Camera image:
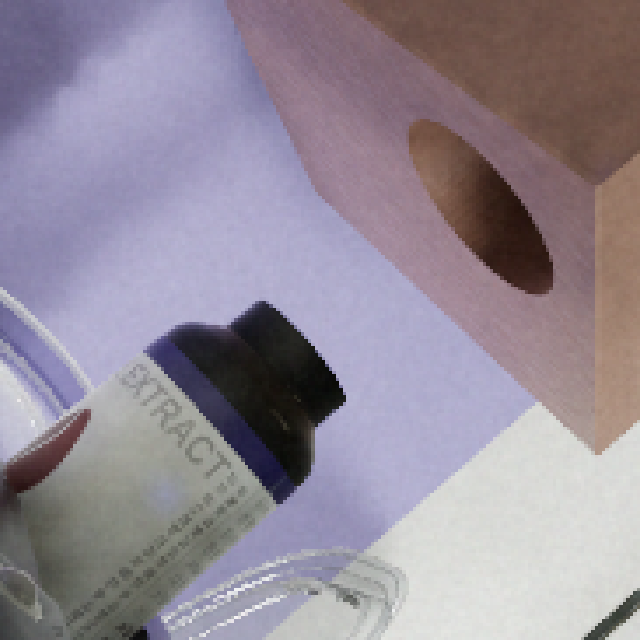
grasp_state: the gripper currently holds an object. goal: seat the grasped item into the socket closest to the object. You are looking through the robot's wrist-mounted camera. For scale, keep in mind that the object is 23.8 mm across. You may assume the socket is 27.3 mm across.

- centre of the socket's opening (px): [477, 211]
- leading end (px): [301, 352]
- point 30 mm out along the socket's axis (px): [296, 362]
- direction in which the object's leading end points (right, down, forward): [0.74, -0.65, 0.17]
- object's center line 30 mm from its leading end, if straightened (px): [105, 515]
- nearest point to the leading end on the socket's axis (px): [302, 357]
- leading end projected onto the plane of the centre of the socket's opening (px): [485, 198]
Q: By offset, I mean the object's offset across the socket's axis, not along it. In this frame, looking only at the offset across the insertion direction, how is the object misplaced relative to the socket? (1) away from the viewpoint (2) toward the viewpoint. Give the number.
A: 2
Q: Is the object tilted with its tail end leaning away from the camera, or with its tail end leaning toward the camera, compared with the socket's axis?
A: toward
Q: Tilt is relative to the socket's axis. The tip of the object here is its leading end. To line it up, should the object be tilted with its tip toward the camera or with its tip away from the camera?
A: Tilt it 7° with its tip toward the camera.
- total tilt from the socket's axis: 7 degrees
